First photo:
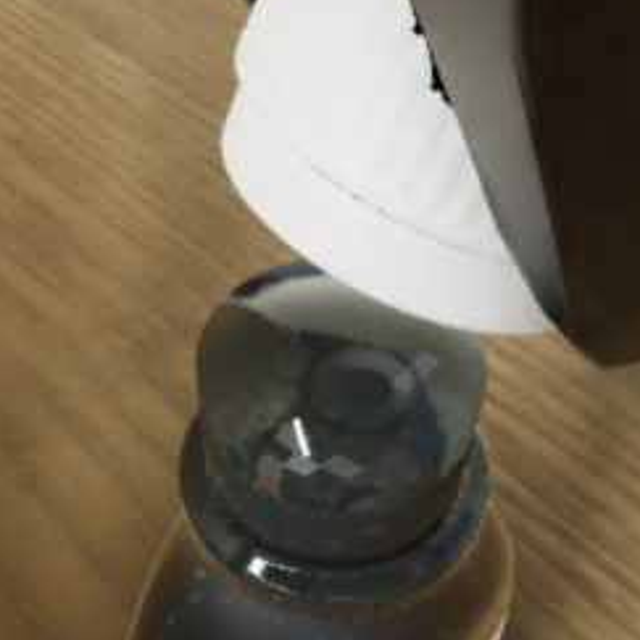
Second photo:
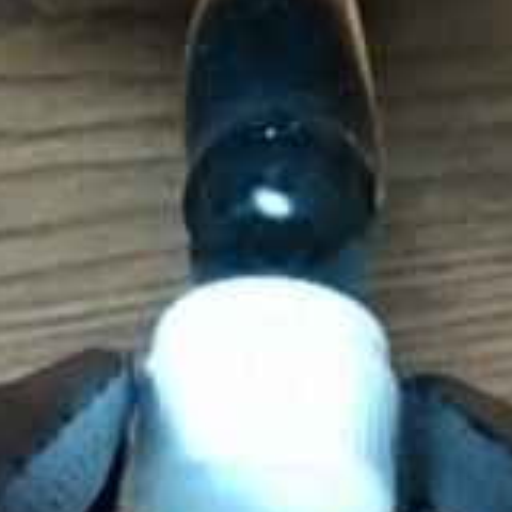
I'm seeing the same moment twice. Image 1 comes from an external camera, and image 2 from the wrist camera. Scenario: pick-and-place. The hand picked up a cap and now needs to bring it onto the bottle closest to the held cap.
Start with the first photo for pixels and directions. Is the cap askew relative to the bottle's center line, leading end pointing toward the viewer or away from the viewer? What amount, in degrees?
toward, 14°
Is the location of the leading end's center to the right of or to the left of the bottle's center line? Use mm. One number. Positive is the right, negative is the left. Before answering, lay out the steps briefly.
Leading end at (409, 210), bottle at (343, 358)
Gap along the axis ≈ 14.0 mm
Pushed straight on, it lands at (393, 337)
Its miss has a component of 48.4 px to the right
Scale that way ≈ 12.03 px/mm
Offset = 48.4 / 12.03 = 4.0 mm
So: 4.0
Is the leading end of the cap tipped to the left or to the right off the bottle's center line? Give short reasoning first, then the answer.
Leading end at (409, 210)
10 mm back along its center line: (469, 88)
If it were straight, that would be at (423, 94)
The difference has a component of 47.0 px to the right
At about 15.0 px/mm, that's 47.0 / 15.0 = 3.1 mm
Its rear end leans asin(3.1 / 10) = 18° that way, so its leading end points to the left
So: left
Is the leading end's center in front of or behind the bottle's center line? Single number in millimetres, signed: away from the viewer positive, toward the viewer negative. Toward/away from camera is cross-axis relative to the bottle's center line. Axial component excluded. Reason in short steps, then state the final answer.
The first photo: leading end at (409, 210), bottle at (343, 358)
The second photo: leading end at (271, 347), bottle at (278, 257)
Let g be the gap along the axis, d the offset away from the first photo's camera, and s the offset to the right in the first photo
s ≈ 4.0 mm
In the first photo it looks 11.2 mm out along the axis: 0.65 g + 0.76 d - 0.03 s = 11.2
In the second photo it looks -0.2 mm across the axis (right is positive): 0.79 d - 0.61 s = -0.2
Solving: g = 14.1 mm, d = 2.8 mm
So: 2.8
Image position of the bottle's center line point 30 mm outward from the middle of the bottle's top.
(364, 30)
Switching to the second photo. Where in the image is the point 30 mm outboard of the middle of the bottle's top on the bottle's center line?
(270, 392)
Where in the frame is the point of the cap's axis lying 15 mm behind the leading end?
(264, 460)
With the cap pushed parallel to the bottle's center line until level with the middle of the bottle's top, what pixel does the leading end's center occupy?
(274, 289)
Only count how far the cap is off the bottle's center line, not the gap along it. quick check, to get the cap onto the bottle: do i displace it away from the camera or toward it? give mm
toward the camera, 4.9 mm
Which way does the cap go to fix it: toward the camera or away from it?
Toward the camera, 4.9 mm.
